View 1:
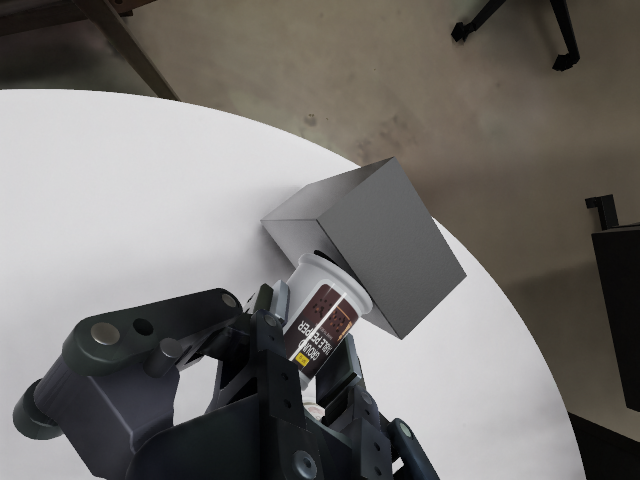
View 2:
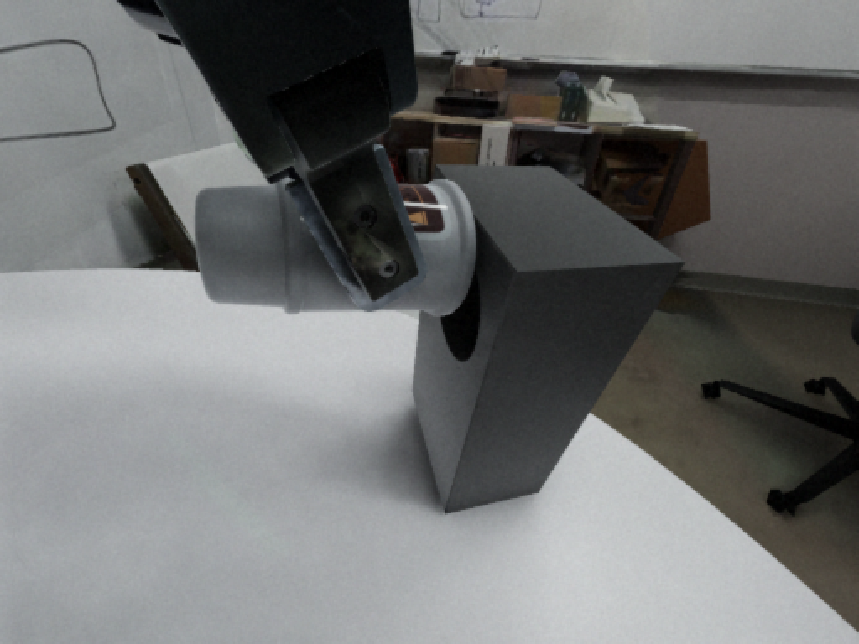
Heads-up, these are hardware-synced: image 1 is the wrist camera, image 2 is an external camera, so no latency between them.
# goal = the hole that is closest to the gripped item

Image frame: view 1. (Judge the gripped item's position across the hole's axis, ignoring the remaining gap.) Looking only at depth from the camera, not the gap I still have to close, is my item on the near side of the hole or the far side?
It's on the near side.
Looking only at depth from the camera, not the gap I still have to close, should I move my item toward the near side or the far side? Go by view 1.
Toward the far side.
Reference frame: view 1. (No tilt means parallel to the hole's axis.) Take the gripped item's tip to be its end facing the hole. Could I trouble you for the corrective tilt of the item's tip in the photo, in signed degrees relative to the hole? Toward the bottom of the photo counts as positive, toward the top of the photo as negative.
+10.9°
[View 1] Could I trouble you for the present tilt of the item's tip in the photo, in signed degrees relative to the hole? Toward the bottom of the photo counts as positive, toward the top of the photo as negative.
-10.9°
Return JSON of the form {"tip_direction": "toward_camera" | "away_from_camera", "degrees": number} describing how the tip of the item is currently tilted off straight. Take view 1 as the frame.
{"tip_direction": "away_from_camera", "degrees": 3.7}
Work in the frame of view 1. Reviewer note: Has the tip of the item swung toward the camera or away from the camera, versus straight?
The tip has swung 3.7° away from the camera.
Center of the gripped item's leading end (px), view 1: [337, 280]
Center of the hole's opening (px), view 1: [340, 281]
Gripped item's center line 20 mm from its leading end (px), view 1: [313, 311]
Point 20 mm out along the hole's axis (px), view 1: [313, 304]
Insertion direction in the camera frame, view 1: [0.75, -0.61, 0.24]
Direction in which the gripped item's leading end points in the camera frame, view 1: [0.61, -0.73, 0.32]
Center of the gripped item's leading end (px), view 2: [441, 250]
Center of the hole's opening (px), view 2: [455, 298]
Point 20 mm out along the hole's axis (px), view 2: [400, 302]
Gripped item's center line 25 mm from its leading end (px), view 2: [371, 250]
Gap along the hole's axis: 5 mm
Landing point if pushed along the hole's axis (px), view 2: [455, 249]
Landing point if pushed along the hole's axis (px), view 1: [343, 275]
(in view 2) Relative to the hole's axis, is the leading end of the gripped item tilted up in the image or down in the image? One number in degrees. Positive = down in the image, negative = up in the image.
1.2
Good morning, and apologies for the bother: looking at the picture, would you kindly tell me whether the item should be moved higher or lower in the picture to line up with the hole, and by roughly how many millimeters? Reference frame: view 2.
Lower, by 17 mm
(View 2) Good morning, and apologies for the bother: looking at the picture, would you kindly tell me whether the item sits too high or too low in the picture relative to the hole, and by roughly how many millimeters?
Too high, by 17 mm
